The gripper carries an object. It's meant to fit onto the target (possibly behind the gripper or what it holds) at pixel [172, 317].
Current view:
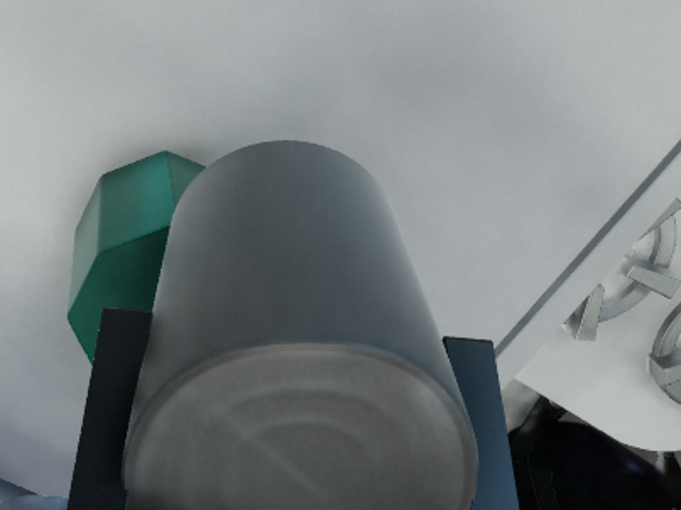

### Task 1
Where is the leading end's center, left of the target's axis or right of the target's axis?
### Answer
right
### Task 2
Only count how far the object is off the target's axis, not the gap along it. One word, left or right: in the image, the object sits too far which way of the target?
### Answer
right
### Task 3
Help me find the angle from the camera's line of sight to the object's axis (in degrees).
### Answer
29°
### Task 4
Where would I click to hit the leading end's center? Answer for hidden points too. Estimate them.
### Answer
(283, 244)
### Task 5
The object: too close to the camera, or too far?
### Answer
Too close
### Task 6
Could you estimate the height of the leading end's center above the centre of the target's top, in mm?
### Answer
4 mm
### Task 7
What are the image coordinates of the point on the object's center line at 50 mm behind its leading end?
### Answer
(295, 423)
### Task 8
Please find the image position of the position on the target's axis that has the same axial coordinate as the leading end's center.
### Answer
(174, 328)
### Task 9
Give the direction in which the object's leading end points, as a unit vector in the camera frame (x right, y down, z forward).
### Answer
[0.00, -0.43, 0.90]
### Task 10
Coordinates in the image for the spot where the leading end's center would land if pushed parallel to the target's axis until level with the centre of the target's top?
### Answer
(279, 235)
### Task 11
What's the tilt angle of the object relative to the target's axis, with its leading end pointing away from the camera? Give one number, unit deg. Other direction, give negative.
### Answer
0
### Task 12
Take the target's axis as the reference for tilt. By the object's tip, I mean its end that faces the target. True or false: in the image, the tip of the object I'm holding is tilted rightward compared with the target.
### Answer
True
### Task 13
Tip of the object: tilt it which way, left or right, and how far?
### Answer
9° to the left
